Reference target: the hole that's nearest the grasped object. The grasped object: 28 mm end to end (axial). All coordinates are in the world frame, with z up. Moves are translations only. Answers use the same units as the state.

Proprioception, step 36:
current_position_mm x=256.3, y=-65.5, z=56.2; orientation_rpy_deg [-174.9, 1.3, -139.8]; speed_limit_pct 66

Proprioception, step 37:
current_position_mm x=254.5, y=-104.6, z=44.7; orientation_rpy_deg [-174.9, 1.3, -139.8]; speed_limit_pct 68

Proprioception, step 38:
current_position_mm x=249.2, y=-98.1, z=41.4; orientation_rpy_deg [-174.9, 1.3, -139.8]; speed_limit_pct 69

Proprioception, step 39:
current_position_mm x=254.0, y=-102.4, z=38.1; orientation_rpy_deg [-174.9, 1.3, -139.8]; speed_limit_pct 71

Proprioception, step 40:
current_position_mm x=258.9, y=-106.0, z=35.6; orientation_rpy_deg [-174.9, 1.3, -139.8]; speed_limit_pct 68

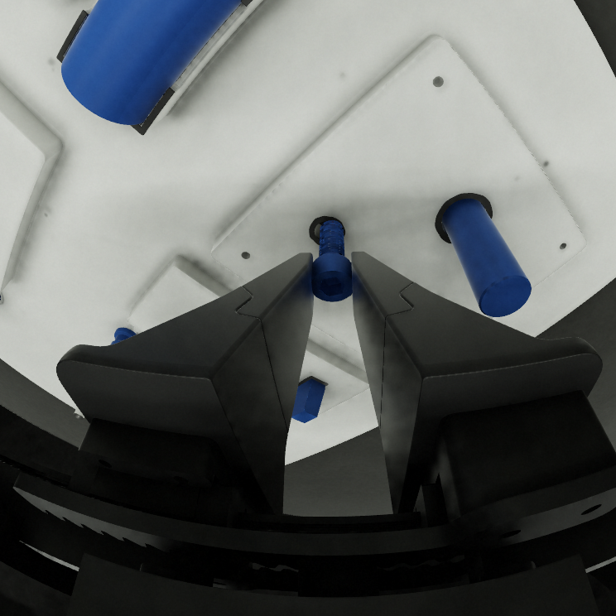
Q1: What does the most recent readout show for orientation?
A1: [-174.9, 1.3, -139.8]
